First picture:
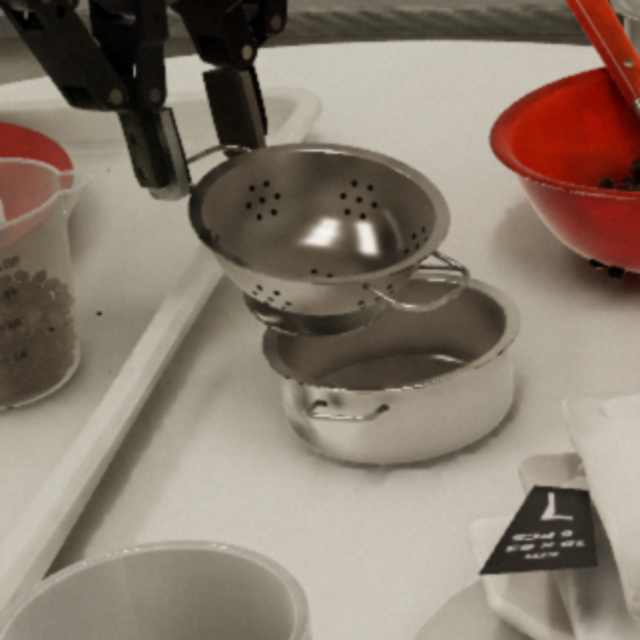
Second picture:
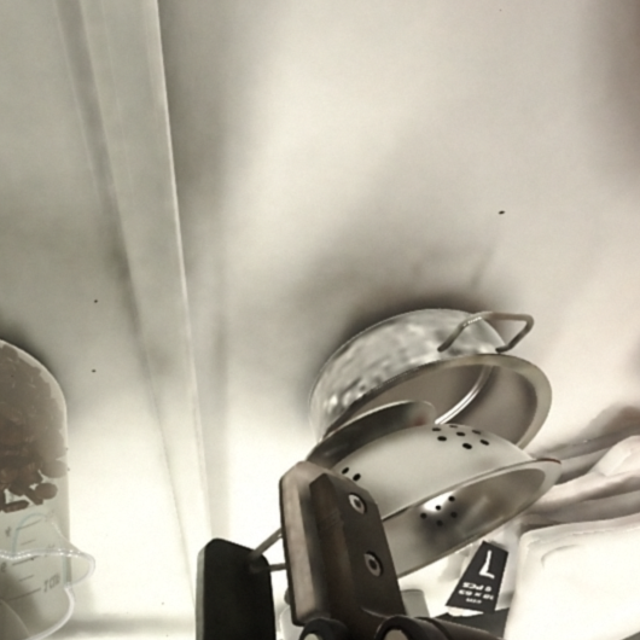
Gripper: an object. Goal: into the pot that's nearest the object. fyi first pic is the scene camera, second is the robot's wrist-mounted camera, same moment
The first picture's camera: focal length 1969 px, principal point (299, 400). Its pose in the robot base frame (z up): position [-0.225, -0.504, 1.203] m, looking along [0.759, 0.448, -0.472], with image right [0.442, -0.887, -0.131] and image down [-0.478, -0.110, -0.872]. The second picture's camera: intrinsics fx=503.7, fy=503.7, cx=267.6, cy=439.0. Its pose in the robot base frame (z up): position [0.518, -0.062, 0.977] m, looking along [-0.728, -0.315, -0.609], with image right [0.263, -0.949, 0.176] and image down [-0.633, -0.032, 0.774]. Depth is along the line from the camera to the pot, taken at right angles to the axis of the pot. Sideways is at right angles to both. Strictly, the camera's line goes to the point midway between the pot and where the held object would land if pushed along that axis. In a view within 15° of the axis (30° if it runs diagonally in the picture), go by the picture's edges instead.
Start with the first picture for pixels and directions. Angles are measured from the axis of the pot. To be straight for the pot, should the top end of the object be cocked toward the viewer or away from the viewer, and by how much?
Away from the viewer, 10°
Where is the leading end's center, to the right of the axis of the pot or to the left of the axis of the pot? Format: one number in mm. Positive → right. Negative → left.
-27.6
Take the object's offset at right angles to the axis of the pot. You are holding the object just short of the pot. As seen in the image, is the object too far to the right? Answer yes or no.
No
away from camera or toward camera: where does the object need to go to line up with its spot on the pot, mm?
toward camera, 22.4 mm
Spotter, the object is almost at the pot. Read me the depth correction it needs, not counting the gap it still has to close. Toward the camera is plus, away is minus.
+22.4 mm
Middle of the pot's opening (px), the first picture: (390, 328)
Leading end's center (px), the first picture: (314, 296)
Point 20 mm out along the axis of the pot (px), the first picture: (384, 281)
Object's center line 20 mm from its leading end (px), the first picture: (317, 253)
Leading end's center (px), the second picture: (367, 447)
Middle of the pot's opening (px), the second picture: (429, 445)
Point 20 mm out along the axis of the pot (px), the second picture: (448, 485)
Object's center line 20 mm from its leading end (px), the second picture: (392, 492)
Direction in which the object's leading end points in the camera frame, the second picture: [-0.37, -0.80, 0.47]
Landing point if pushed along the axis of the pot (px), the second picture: (361, 432)
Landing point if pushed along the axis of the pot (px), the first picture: (317, 312)
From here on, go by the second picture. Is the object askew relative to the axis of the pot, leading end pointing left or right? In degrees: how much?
7° left
